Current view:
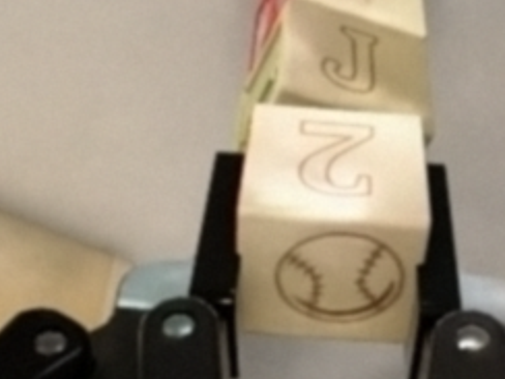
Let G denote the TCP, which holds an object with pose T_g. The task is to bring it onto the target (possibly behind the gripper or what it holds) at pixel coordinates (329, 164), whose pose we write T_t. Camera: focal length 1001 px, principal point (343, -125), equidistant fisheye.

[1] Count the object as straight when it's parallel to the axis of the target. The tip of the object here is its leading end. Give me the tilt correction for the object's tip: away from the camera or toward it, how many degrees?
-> Toward the camera, 6°
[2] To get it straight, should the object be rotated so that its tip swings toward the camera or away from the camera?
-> Toward the camera
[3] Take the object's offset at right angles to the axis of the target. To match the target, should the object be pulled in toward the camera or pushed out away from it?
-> Pushed out
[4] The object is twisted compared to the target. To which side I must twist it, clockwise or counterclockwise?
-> Clockwise
